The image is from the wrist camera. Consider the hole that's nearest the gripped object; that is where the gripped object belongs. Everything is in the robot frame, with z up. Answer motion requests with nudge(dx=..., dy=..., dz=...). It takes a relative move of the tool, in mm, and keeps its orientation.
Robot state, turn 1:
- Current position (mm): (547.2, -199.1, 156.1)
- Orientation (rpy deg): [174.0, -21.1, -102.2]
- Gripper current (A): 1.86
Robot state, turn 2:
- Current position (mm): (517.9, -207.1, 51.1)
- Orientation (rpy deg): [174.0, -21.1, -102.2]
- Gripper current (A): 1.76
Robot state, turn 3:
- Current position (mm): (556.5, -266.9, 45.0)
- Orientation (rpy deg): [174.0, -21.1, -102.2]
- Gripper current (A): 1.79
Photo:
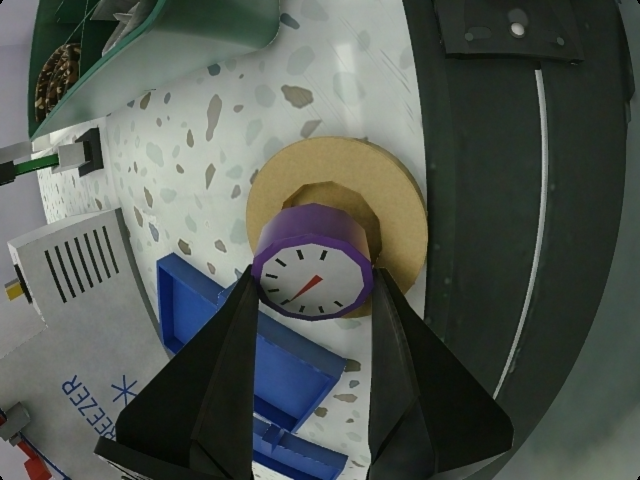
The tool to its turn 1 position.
nudge(dx=-9.3, dy=67.8, dz=111.1)
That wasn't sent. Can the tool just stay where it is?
nudge(dx=0.0, dy=0.0, dz=0.0)
